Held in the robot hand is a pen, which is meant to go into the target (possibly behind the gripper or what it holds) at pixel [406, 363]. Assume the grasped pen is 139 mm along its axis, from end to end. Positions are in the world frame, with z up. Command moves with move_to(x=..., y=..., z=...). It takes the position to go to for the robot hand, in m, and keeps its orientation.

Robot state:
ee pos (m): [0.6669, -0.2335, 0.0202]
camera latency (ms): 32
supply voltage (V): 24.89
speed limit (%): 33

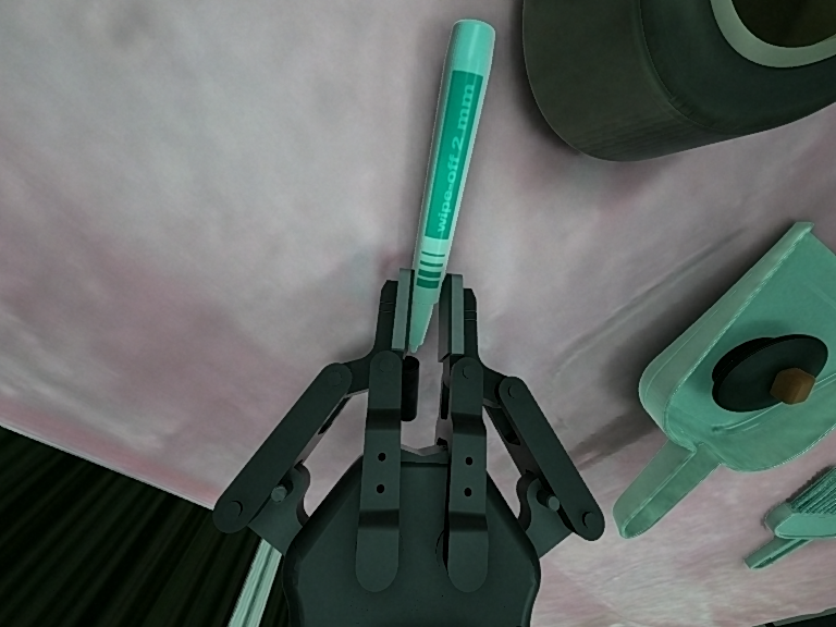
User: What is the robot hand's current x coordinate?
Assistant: 0.6669 m

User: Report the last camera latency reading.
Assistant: 32 ms
